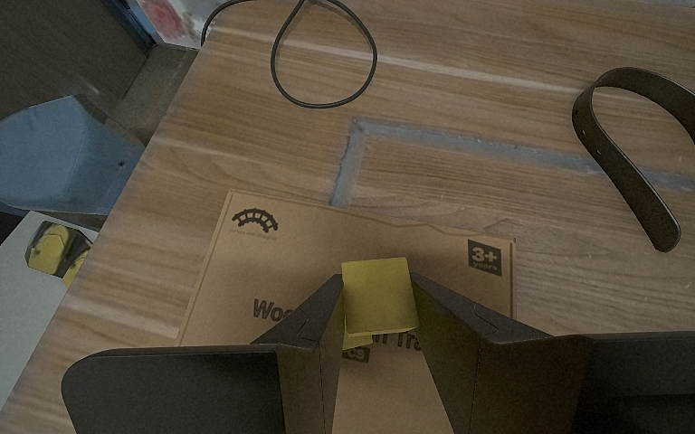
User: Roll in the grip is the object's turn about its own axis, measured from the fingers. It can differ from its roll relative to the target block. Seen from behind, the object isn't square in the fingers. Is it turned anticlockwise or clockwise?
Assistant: anticlockwise

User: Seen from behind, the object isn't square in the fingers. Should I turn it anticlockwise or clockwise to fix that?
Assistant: clockwise

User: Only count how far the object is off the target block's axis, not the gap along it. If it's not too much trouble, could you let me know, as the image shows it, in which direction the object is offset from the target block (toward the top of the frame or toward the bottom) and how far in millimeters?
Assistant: Toward the top of the frame, 10.0 mm

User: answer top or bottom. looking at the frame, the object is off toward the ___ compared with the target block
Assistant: top

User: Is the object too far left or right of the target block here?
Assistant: right

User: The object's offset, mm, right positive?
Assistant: 13.7 mm

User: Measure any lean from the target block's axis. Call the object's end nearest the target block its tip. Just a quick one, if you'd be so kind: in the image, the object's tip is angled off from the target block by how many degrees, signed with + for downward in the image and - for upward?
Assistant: +10°

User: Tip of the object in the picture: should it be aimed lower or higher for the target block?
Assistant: higher

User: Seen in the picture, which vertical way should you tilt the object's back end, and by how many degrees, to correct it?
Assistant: Down, 10°

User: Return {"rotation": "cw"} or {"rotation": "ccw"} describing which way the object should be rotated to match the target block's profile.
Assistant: {"rotation": "ccw"}

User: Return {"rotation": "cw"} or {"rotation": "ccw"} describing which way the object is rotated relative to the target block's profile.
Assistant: {"rotation": "cw"}

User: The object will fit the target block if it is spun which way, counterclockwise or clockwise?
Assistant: counterclockwise
